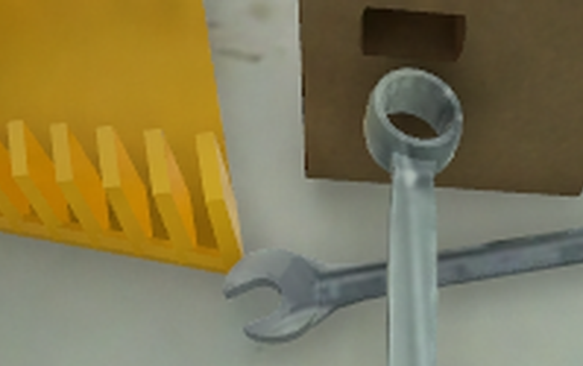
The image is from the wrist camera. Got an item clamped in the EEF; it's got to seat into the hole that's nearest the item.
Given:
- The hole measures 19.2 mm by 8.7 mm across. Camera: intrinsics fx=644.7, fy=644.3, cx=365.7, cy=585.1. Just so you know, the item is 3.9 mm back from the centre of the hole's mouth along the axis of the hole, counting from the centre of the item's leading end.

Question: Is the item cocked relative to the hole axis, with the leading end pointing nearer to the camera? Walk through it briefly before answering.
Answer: If it were straight, the item would be seen about 43° from end-on
It's seen about 41° from end-on
Its back end leans 43 - 41 = 2° nearer to the camera, so its leading end points further from the camera
So: no
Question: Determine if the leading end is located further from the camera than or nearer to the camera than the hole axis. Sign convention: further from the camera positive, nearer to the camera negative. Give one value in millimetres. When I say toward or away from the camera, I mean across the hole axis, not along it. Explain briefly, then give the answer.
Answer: Leading end at [413, 85], hole at [412, 35]
Gap along the axis ≈ 3.9 mm
Pushed straight in, it lands at [413, 67]
Its miss has a component of 32.1 px further from the camera
Scale that way ≈ 5.21 px/mm
Offset = 32.1 / 5.21 = 6.2 mm
So: 6.2
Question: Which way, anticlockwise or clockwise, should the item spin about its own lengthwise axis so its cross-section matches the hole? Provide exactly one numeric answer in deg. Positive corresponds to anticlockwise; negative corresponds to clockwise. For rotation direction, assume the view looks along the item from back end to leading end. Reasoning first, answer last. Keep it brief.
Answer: Across its leading end, its midline runs from [388, 80] to [438, 91]
Matched to the hole, that would run from [387, 83] to [439, 87]
So it's rolled about 8° clockwise
So: 8
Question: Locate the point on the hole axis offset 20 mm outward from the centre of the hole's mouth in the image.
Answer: [410, 132]
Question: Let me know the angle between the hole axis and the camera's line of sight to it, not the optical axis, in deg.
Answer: 41 degrees
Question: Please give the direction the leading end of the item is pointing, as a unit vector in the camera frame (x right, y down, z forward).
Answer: [0.02, -0.98, 0.20]
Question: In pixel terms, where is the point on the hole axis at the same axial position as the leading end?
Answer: [411, 54]
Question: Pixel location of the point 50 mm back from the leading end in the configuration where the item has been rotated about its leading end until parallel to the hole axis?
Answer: [409, 329]
